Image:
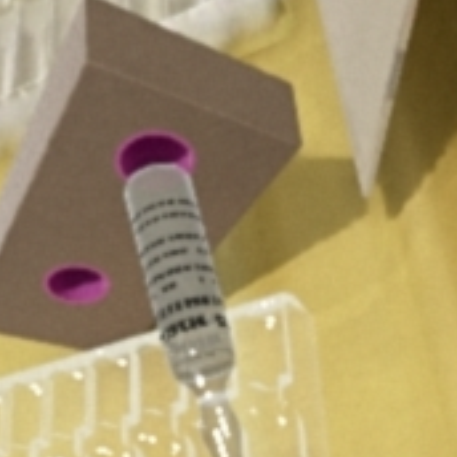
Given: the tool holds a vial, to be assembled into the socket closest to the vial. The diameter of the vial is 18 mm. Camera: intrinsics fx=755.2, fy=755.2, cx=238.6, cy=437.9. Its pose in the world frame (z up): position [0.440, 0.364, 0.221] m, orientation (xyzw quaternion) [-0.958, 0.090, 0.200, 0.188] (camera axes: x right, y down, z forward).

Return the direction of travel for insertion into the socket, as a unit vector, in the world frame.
[0.00, 1.00, 0.00]
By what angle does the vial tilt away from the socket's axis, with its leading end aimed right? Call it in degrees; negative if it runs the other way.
-10
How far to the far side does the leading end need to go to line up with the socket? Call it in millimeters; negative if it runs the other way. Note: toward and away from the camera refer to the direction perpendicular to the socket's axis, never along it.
-2.8
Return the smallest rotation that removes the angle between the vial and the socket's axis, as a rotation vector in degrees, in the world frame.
[-16, 0, -3]
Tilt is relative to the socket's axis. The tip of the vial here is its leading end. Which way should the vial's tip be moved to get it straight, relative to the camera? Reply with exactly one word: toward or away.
away
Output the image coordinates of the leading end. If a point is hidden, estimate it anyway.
(156, 181)
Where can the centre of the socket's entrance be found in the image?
(155, 162)
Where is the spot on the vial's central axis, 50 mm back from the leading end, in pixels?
(202, 357)
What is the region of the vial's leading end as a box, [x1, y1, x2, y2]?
[123, 162, 188, 199]
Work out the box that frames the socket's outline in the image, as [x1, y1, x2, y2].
[119, 134, 191, 187]
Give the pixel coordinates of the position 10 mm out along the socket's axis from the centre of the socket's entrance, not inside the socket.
(157, 191)
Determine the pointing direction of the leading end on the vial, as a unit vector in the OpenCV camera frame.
[-0.25, -0.95, 0.17]
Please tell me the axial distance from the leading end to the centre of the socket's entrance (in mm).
4.2 mm
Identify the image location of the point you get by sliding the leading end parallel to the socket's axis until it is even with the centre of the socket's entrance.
(155, 169)
